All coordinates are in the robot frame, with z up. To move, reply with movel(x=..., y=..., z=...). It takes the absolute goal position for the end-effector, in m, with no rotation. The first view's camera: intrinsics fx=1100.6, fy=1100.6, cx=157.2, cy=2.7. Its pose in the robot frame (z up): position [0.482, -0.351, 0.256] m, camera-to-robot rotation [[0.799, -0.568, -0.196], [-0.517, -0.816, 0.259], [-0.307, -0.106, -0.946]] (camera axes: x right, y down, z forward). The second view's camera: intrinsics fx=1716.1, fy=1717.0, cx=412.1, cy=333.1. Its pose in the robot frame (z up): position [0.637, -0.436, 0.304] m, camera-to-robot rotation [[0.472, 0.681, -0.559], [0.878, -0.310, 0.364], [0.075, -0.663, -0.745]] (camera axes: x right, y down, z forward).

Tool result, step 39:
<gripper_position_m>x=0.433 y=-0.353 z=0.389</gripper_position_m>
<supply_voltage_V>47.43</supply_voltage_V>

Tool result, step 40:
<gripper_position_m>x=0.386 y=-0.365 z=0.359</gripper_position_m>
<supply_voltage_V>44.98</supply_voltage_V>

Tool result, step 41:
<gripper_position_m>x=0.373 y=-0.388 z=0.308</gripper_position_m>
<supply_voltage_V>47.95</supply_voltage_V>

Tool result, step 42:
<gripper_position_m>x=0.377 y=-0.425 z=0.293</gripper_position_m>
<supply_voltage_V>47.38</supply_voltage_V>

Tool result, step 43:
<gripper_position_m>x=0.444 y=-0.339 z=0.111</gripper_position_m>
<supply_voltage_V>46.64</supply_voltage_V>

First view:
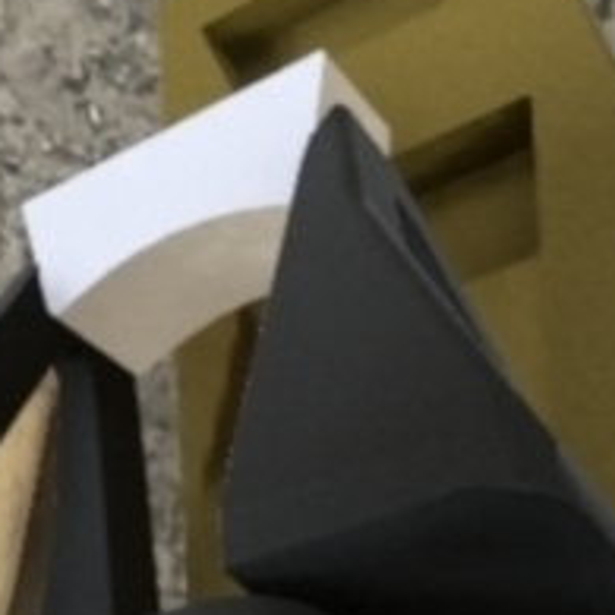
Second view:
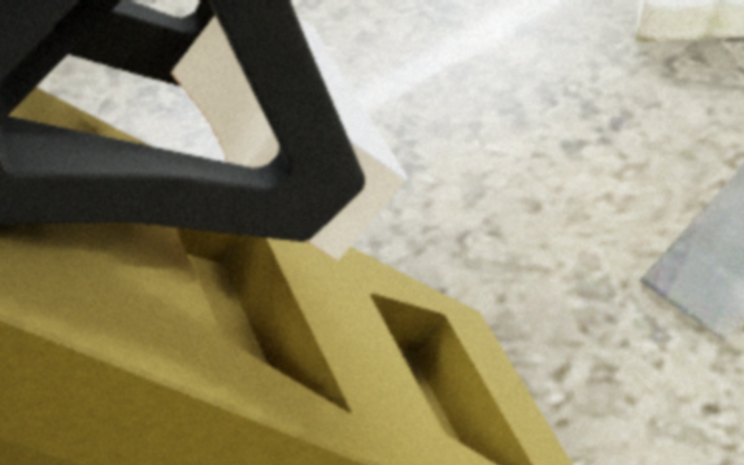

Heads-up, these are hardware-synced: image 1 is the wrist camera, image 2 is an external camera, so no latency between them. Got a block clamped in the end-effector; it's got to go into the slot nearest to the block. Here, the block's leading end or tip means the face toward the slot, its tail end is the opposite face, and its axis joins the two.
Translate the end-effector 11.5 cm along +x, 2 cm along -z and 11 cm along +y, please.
movel(x=0.559, y=-0.229, z=0.091)
